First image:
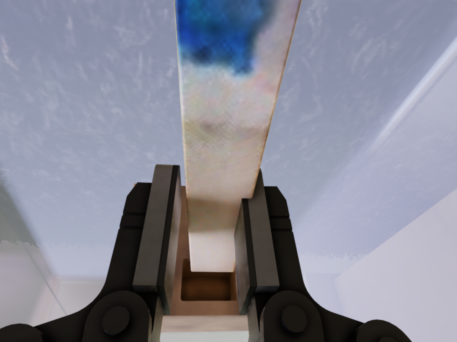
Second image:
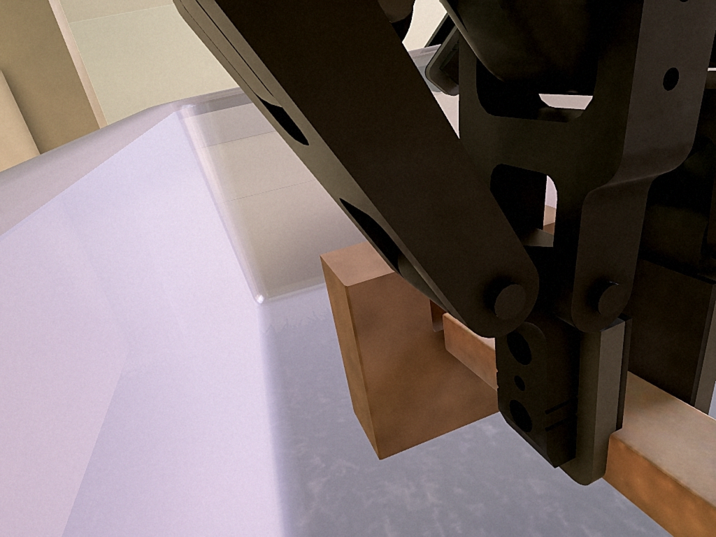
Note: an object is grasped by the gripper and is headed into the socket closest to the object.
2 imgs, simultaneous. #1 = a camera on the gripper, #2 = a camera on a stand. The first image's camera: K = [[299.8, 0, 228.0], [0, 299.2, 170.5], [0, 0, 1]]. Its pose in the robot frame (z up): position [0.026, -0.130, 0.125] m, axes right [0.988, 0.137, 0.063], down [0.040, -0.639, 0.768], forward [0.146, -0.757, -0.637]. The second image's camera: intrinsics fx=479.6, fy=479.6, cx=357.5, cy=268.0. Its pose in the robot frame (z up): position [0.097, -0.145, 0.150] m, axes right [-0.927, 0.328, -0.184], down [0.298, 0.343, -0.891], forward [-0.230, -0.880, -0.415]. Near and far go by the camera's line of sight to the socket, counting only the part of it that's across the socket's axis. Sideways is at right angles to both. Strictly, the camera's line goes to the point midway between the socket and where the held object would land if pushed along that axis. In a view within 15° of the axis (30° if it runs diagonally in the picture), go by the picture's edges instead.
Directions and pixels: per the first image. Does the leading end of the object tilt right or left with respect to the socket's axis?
right

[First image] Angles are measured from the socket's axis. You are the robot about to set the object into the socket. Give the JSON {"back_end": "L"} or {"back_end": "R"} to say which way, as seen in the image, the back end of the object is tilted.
{"back_end": "L"}

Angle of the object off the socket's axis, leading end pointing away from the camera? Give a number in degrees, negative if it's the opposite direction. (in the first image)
2

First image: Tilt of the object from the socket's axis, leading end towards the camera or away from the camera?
away

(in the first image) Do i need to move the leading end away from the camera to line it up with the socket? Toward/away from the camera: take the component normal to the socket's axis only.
no

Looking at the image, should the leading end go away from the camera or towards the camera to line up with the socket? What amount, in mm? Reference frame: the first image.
towards, 8.0 mm

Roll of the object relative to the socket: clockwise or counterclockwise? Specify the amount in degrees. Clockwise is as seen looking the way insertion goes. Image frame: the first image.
clockwise, 2 degrees

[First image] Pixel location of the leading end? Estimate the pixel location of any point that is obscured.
x=212, y=258

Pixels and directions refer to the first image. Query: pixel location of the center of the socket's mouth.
x=210, y=278

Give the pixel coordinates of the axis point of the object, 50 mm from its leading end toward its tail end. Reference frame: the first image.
x=219, y=192

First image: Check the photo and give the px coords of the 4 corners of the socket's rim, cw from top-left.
x=182, y=258, x=236, y=259, x=239, y=300, x=180, y=300

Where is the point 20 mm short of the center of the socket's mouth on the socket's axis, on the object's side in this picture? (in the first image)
x=215, y=258

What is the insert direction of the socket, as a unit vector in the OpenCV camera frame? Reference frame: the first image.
[-0.14, 0.64, 0.76]

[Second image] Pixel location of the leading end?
x=469, y=322

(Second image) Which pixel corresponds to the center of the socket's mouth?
x=466, y=295

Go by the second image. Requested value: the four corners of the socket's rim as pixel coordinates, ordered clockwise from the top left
x=427, y=279, x=499, y=256, x=502, y=308, x=433, y=332

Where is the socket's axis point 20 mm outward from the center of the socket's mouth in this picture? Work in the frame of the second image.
x=507, y=325

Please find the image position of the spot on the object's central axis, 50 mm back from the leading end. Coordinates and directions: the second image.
x=612, y=421

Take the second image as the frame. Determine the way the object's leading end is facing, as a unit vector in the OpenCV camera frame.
[-0.38, -0.31, 0.87]

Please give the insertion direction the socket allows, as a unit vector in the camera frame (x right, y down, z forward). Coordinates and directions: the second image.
[-0.33, -0.34, 0.88]

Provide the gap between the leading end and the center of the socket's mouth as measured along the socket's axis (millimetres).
2.0 mm

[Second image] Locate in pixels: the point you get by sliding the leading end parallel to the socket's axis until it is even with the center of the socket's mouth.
x=465, y=319

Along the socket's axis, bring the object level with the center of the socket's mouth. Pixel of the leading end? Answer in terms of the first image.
x=212, y=260
